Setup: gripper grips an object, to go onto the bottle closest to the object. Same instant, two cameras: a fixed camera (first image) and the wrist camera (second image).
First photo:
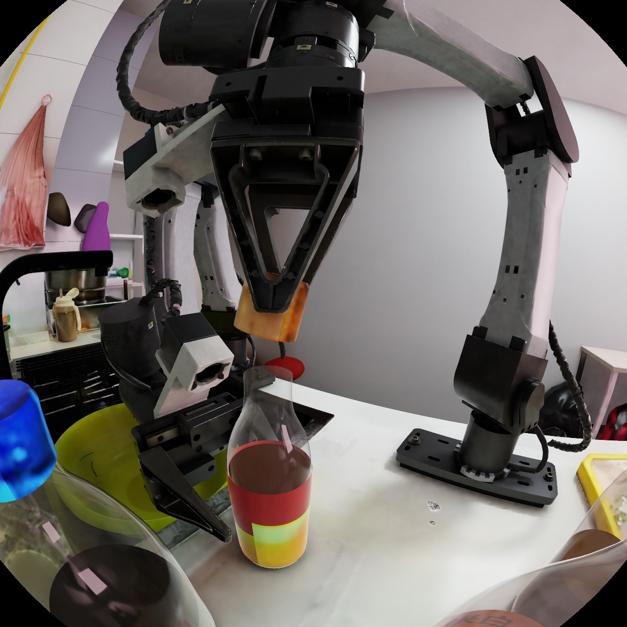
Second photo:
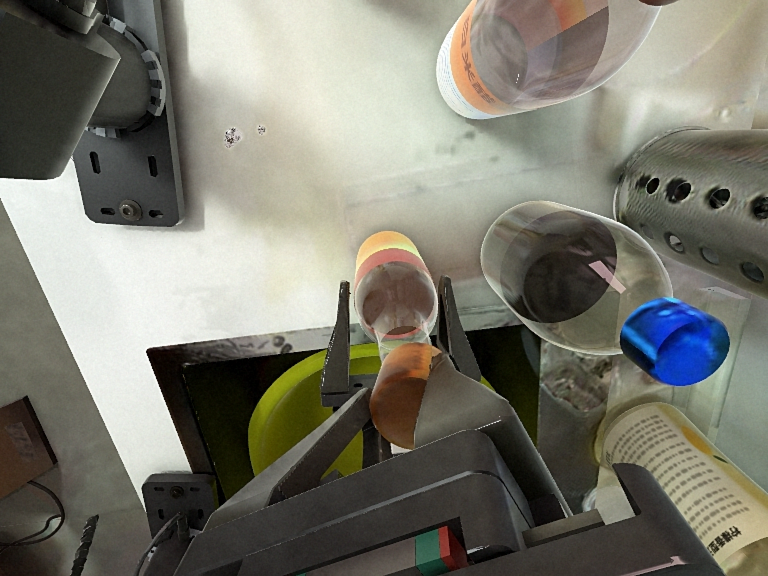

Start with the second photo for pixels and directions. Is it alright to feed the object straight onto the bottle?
No. Tilt the object's tail end 9° to the right and 10° away from the viewer, pivoting on its leading end. Shift the object 2.4 mm to the left. Then guide it straight on.
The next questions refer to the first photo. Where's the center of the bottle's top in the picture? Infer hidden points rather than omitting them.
[268, 374]
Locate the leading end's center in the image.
[264, 331]
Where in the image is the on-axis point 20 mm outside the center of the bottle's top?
[268, 337]
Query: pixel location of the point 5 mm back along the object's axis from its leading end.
[267, 322]
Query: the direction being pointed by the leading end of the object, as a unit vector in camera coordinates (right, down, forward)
[-0.27, 0.96, 0.07]
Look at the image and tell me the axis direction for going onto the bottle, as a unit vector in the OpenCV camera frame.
[-0.05, 0.99, 0.16]
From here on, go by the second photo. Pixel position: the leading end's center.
[416, 377]
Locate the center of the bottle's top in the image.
[405, 349]
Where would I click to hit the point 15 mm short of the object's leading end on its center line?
[414, 394]
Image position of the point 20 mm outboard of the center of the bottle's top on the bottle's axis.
[410, 373]
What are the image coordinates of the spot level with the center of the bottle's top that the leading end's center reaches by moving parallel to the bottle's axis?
[410, 350]
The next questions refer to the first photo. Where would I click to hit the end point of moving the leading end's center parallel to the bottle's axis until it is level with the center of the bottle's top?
[264, 375]
